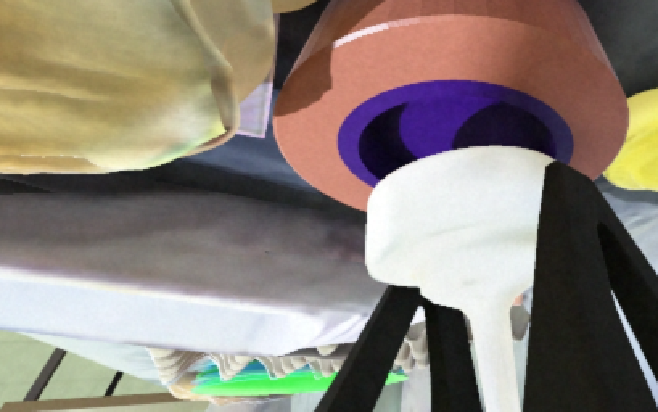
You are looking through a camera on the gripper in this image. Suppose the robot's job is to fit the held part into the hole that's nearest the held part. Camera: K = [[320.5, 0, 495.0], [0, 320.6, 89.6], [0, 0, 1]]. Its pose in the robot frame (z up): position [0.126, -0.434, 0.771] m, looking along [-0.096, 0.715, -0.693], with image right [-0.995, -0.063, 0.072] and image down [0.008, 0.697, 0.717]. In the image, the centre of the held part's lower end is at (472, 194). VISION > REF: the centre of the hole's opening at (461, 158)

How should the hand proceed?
Swing the held part's rear end 7° left and 3° towards the camera, pivoting on its leading end. Move the held part 3.2 mm left and 4.0 mm towards the camera. Then push it straight in.
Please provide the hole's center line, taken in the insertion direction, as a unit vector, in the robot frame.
[0.00, 0.00, -1.00]
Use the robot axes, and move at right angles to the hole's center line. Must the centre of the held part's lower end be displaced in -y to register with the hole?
Yes
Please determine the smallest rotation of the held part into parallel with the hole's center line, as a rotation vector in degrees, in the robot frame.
[3, 7, 0]
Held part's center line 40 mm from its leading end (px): (499, 376)
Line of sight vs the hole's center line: 58°
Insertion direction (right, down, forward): [-0.07, -0.72, 0.69]
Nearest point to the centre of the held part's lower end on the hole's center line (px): (461, 188)
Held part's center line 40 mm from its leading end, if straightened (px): (477, 380)
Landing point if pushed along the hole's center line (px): (472, 165)
